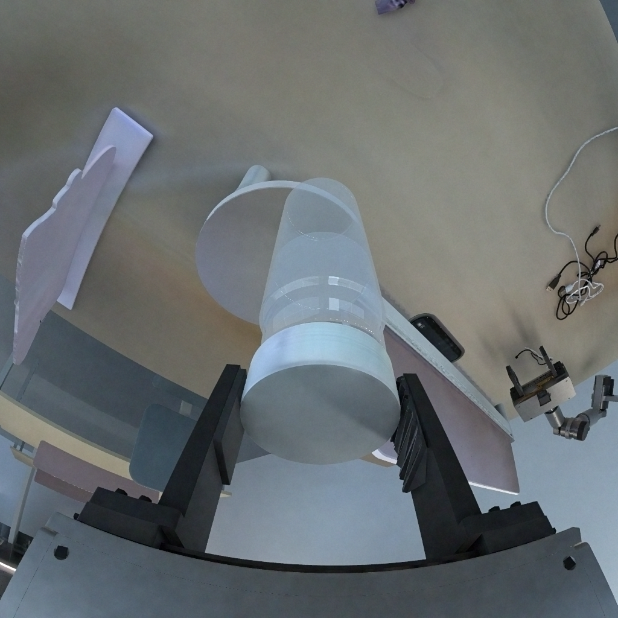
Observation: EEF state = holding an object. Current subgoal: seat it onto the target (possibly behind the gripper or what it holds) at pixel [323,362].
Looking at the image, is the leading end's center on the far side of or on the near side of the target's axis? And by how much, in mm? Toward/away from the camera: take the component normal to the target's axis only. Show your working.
Leading end at [321, 381], target at [323, 362]
Gap along the axis ≈ 11.5 mm
Pushed straight on, it lands at [320, 362]
Its miss has a component of 0.5 px to the near side
Scale that way ≈ 1.15 px/mm
Offset = 0.5 / 1.15 = 0.4 mm
Answer: near side, 0.4 mm

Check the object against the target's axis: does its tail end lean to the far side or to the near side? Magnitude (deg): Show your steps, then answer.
If it were straight, the object would be seen about 58° from end-on
It's seen about 44° from end-on
Its tail end leans 58 - 44 = 14° to the near side, so its leading end points to the far side
Answer: near side, 14°

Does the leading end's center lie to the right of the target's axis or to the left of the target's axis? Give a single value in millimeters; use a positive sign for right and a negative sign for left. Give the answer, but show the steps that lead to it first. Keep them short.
Leading end at [321, 381], target at [323, 362]
Gap along the axis ≈ 11.5 mm
Pushed straight on, it lands at [320, 362]
Its miss has a component of 2.3 px left
Scale that way ≈ 1.99 px/mm
Offset = 2.3 / 1.99 = 1.2 mm
Answer: -1.2

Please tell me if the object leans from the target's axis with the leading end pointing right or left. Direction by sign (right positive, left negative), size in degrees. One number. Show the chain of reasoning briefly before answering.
Leading end at [321, 381]
20 mm back along its center line: [320, 413]
If it were straight, that would be at [321, 418]
The difference has a component of 0.6 px left
At about 2.28 px/mm, that's 0.6 / 2.28 = 0.3 mm
Its tail end leans asin(0.3 / 20) = 1° that way, so its leading end points right
Answer: 1
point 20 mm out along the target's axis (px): [323, 397]
